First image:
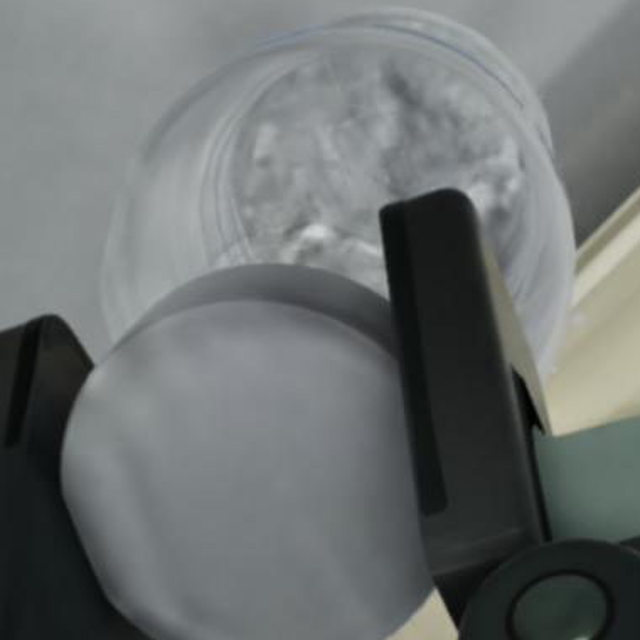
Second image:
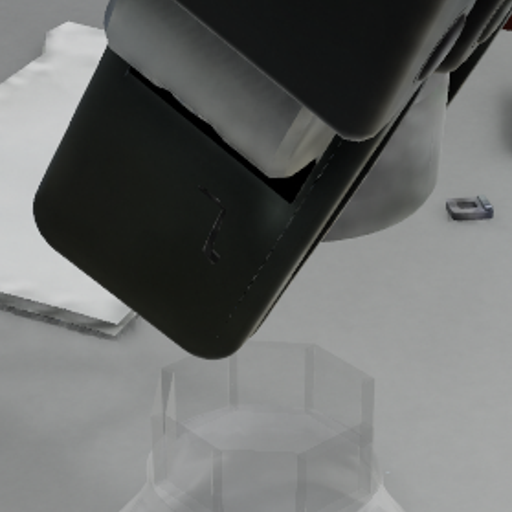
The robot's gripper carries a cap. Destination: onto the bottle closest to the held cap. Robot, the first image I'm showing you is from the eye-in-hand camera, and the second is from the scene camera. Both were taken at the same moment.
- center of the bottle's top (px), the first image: [294, 365]
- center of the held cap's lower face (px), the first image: [281, 441]
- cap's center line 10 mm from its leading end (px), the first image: [261, 487]
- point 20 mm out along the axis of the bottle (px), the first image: [267, 420]
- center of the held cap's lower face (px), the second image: [282, 167]
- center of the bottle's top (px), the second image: [265, 397]
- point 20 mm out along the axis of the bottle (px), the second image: [266, 219]
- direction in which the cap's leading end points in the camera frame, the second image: [-0.10, 0.73, 0.67]
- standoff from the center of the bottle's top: 24.9 mm
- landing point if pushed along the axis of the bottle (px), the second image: [280, 392]
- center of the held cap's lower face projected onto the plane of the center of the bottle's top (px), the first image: [313, 369]
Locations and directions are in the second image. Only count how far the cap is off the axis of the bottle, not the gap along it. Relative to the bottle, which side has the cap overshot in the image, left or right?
Right
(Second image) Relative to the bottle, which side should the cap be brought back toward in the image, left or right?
Left
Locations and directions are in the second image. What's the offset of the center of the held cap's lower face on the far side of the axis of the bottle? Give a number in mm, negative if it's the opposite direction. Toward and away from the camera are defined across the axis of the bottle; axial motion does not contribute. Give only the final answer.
1.1
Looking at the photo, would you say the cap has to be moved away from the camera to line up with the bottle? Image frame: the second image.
No
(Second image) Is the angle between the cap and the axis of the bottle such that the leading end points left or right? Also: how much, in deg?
left, 1 degree
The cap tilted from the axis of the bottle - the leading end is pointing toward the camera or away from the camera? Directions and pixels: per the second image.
away
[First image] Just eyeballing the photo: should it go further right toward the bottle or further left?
It should go further left.
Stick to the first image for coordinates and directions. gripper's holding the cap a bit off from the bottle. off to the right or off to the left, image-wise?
to the right
